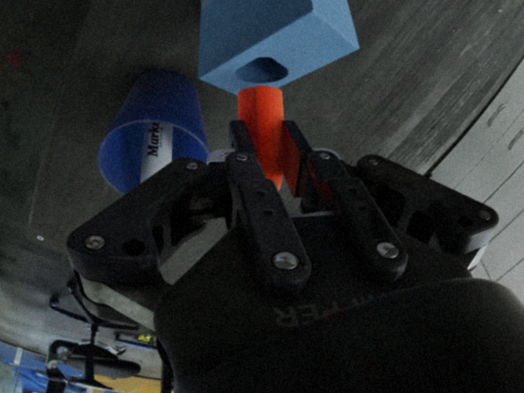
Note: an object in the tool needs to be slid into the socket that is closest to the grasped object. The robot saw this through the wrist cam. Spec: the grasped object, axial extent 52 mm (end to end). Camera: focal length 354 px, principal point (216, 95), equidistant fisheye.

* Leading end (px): (259, 91)
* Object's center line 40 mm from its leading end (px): (263, 169)

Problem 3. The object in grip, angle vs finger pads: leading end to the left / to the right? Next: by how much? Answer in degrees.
0°

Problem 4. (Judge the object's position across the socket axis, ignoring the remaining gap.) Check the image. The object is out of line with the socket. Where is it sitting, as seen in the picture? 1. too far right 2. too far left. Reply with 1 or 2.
2

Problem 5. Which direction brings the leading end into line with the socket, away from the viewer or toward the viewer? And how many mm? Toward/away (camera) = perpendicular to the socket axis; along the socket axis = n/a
Toward, 4.0 mm
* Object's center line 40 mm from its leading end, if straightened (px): (263, 167)
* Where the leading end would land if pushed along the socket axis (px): (259, 76)

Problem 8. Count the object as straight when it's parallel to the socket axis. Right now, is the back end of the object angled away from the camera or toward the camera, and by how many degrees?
Away from the camera, 7 degrees

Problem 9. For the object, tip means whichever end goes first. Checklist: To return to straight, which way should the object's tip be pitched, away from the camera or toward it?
The tip should be pitched 7° away from the camera.
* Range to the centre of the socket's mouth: 18.2 cm

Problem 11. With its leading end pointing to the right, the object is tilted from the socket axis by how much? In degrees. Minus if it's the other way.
0
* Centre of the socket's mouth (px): (261, 72)
